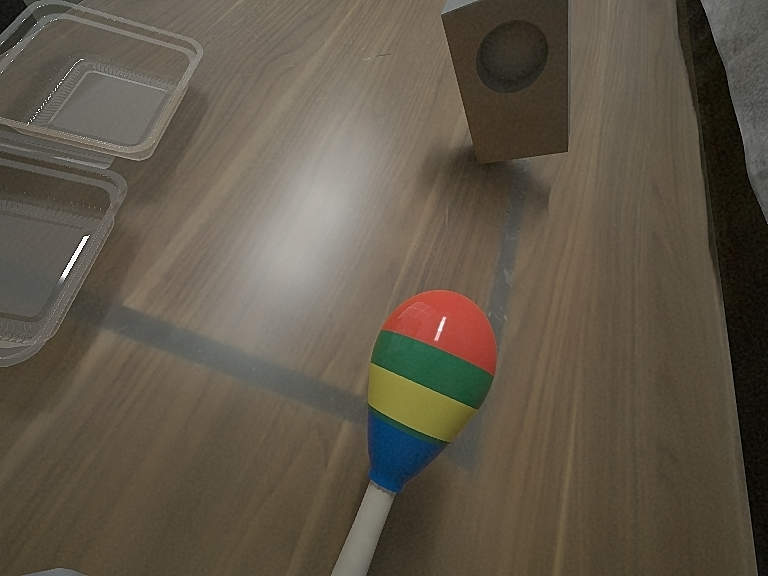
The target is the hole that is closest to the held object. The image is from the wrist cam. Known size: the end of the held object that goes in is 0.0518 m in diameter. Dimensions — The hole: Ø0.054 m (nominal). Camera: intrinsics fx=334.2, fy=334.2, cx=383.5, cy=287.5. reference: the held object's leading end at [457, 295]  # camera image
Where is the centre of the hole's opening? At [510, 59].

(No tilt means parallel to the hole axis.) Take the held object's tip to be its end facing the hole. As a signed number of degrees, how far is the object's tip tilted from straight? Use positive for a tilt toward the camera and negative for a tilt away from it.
+12°
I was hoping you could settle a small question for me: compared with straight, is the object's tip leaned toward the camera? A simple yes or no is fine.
Yes
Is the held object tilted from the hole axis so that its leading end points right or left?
right
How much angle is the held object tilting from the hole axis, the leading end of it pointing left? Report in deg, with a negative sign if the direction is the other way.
-7
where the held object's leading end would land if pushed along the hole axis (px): [515, 54]
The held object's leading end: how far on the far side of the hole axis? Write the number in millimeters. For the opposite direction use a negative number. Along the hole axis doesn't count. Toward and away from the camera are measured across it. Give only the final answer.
-4.4
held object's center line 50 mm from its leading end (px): [420, 390]
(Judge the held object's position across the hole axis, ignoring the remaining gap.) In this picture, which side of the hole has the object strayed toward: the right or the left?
It has strayed toward the right.
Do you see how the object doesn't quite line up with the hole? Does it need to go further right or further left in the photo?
It needs to go further left.
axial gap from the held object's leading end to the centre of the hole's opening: 218.9 mm
